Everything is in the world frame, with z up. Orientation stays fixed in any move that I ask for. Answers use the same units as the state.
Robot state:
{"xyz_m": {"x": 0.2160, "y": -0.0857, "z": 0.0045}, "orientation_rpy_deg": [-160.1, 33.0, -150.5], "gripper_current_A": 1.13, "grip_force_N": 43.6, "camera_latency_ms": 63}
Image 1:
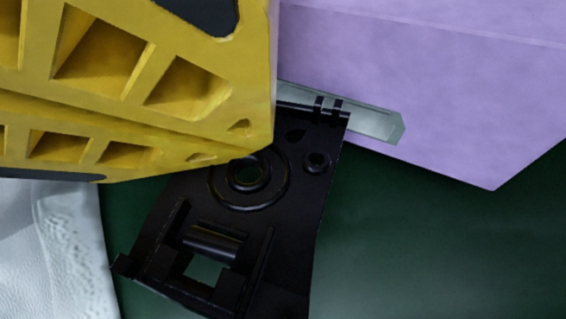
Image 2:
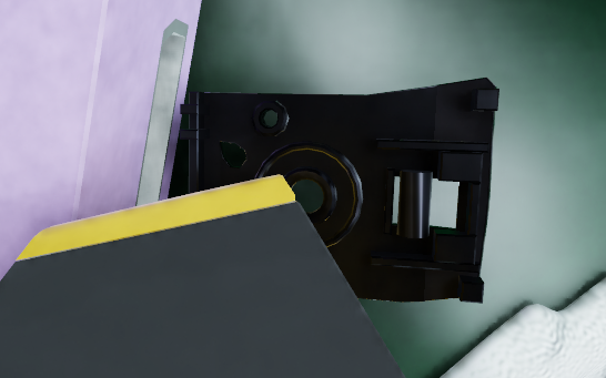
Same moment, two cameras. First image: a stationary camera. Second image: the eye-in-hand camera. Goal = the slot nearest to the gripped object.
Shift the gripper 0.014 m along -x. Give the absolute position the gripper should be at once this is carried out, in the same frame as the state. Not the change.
{"x": 0.2020, "y": -0.0857, "z": 0.0045}
